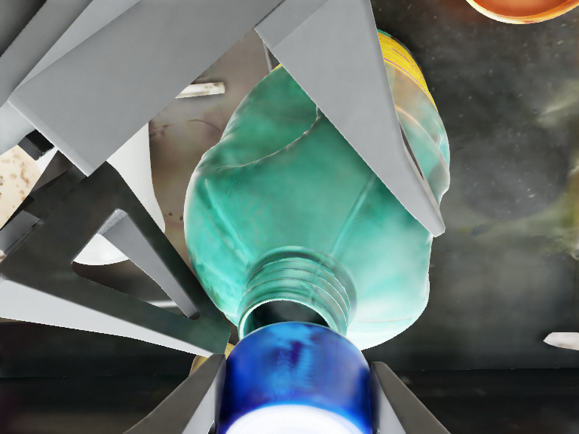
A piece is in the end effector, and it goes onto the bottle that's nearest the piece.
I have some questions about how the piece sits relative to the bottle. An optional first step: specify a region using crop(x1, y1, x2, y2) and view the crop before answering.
crop(190, 174, 450, 434)
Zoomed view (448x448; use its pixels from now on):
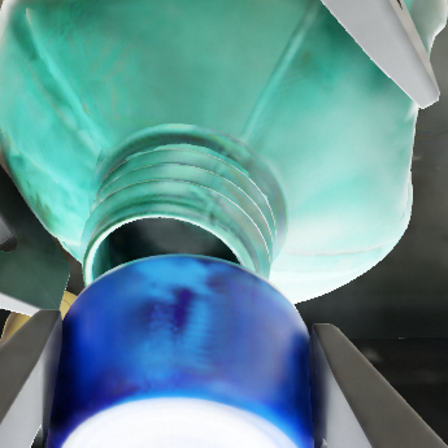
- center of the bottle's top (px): (167, 285)
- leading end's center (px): (184, 346)
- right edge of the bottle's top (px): (255, 308)
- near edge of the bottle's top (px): (184, 213)
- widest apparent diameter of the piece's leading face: 250 px
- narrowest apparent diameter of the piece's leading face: 176 px
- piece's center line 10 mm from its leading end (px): (181, 406)
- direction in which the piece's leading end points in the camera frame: [0.04, -0.50, 0.87]

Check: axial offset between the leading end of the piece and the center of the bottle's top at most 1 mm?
no
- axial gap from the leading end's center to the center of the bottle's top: 12.0 mm
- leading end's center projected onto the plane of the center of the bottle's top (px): (196, 289)

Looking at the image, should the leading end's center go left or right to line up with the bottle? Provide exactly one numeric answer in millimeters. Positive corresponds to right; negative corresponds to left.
-4.4

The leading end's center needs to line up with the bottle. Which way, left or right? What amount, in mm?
4.4 mm left

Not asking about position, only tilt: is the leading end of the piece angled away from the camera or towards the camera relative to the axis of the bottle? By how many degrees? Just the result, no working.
2° towards

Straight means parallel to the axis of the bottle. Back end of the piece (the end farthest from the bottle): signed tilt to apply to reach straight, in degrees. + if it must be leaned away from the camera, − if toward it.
-2°
